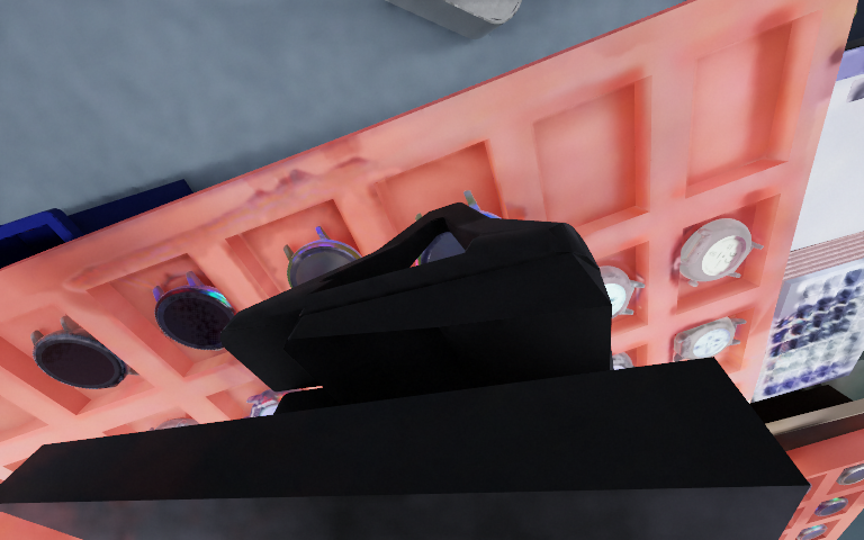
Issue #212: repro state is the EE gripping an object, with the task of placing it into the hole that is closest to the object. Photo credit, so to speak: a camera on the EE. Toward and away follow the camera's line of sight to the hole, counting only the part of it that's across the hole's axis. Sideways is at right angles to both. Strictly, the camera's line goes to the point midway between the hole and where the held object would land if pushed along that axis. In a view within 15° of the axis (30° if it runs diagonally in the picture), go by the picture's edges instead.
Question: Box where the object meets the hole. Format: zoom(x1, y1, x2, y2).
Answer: zoom(280, 80, 530, 330)
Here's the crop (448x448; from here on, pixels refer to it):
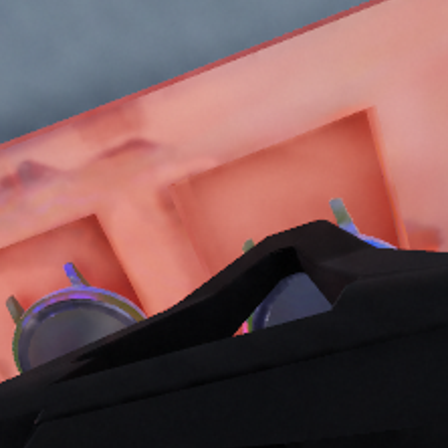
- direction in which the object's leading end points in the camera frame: [-0.01, -0.53, 0.85]
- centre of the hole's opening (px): [307, 261]
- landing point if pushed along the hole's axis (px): [310, 261]
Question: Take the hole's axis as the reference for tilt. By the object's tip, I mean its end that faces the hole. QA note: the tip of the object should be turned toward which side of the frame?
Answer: Left
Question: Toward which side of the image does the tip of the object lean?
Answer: Right
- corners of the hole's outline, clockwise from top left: [163, 186], [377, 103], [428, 323], [252, 387]
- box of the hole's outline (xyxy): [163, 103, 428, 387]
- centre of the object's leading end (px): [334, 308]
